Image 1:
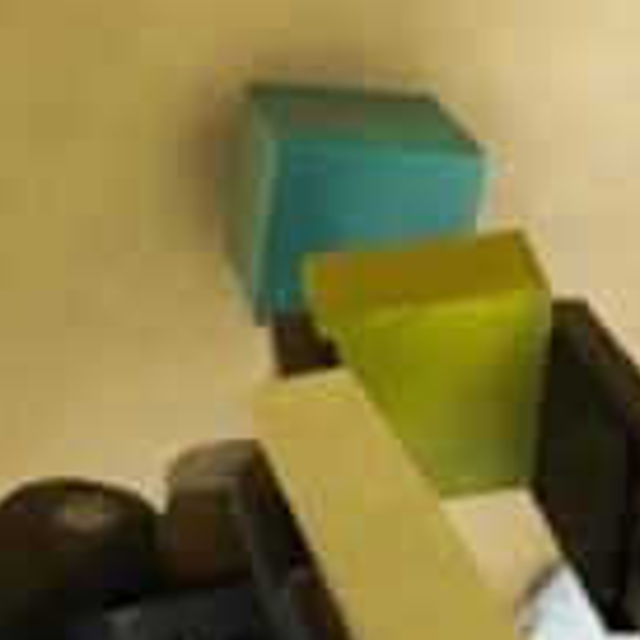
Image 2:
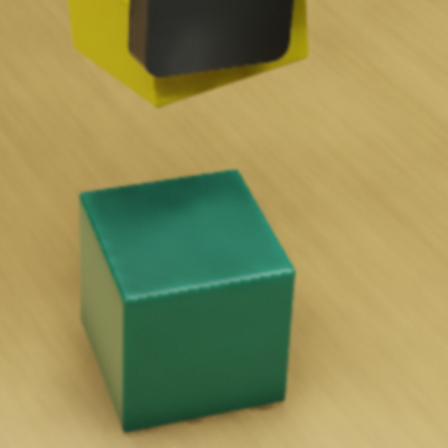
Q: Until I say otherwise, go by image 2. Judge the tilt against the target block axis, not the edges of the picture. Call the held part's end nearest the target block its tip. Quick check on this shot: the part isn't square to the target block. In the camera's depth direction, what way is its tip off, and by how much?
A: Toward the camera, 5°
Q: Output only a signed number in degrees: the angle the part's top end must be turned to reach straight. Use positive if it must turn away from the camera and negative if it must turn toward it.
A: -5
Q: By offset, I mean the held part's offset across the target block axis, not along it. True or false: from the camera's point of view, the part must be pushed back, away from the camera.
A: False
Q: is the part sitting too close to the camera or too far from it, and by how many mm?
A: too far from the camera, 2.2 mm
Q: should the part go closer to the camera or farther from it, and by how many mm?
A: closer to the camera, 2.2 mm
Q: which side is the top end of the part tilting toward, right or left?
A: left
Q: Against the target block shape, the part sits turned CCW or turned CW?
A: CCW
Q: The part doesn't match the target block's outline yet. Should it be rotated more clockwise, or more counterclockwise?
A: It should be rotated more clockwise.
